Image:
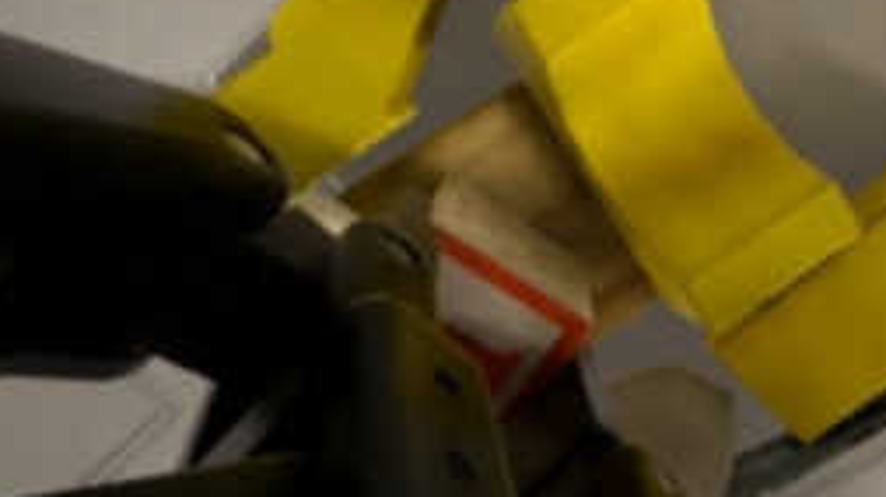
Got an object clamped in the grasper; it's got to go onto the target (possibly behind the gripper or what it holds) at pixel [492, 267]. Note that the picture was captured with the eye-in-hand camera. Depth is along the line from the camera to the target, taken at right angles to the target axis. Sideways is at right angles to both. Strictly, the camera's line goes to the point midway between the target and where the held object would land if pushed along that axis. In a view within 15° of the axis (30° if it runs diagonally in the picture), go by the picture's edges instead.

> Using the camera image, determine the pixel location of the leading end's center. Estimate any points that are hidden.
(474, 279)

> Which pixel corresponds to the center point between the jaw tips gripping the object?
(458, 309)

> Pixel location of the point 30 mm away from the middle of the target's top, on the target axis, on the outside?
(470, 327)

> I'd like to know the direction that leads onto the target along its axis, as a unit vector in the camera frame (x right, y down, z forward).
[0.12, -0.36, 0.93]

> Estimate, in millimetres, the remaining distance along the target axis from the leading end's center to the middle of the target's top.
3.0 mm

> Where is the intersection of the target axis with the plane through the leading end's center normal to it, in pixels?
(490, 272)

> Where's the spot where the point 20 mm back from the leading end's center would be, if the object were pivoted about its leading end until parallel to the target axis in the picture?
(458, 319)

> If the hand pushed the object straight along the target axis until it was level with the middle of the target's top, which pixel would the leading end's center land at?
(476, 274)

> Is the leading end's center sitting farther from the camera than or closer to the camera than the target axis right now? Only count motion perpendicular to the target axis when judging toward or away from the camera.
farther

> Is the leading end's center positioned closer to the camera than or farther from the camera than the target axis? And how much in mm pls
2.6 mm farther

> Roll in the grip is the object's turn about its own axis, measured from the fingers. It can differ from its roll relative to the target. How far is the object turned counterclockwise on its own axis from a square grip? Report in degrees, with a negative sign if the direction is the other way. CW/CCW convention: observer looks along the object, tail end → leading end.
10

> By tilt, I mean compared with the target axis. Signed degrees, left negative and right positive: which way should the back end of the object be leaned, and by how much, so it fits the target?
-4°

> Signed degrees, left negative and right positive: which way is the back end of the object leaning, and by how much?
+4°
